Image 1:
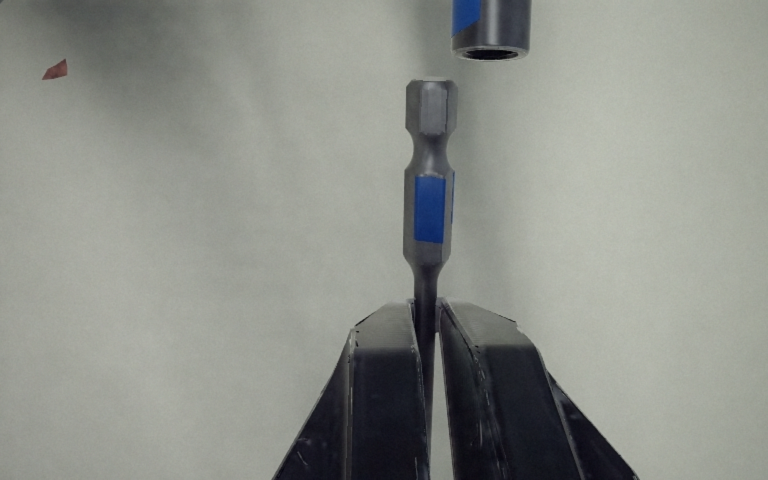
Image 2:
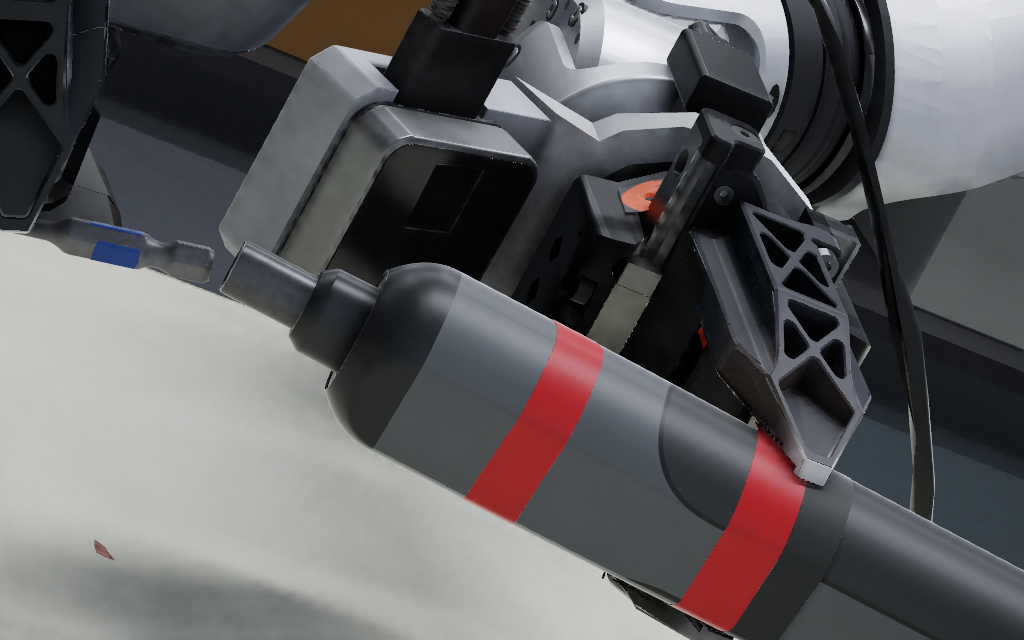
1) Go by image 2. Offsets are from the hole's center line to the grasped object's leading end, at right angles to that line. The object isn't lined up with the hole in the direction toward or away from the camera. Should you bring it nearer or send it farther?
Nearer
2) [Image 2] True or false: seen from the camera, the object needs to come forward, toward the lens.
True
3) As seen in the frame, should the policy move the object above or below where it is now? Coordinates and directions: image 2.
Above
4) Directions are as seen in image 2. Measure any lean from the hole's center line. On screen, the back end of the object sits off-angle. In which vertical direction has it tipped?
Down
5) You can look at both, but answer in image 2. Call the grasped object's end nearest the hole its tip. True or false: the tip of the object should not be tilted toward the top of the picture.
True
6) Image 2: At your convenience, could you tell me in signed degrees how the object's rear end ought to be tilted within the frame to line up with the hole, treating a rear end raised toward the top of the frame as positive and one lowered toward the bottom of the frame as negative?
+15°
